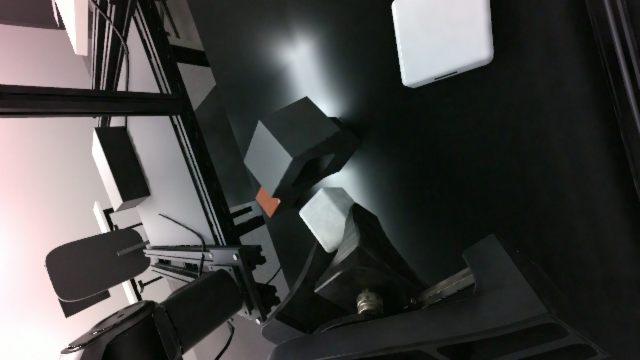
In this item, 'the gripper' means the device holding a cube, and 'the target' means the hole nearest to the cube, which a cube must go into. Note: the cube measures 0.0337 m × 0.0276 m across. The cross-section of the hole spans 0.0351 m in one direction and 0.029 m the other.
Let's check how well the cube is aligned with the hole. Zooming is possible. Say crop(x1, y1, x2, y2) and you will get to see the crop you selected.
crop(240, 130, 380, 270)
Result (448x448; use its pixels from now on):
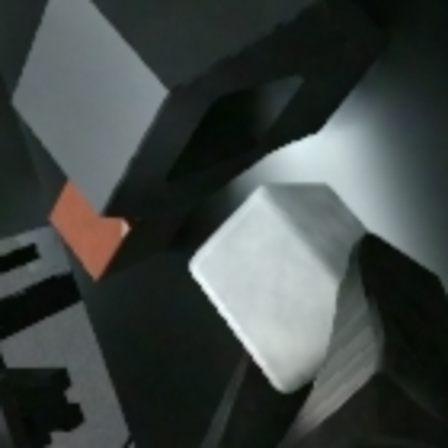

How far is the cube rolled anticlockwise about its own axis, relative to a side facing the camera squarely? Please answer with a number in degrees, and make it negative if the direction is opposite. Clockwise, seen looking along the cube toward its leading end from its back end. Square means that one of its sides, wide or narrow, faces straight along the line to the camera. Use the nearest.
24
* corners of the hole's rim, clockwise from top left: (215, 96), (309, 71), (253, 150), (160, 185)
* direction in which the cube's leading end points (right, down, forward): [-0.60, -0.72, 0.35]

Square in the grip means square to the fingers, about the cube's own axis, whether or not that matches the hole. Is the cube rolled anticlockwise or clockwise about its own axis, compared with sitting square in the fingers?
clockwise

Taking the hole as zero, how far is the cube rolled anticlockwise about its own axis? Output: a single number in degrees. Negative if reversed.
-18
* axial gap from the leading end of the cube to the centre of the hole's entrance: 0.020 m
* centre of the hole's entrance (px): (237, 127)
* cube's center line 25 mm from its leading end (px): (327, 305)
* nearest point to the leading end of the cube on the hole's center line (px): (292, 188)

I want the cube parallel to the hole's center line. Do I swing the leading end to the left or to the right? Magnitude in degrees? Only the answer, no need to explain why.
left, 1 degree

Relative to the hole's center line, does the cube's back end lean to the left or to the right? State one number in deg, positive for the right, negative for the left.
-1
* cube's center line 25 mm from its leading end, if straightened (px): (330, 303)
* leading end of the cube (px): (257, 218)
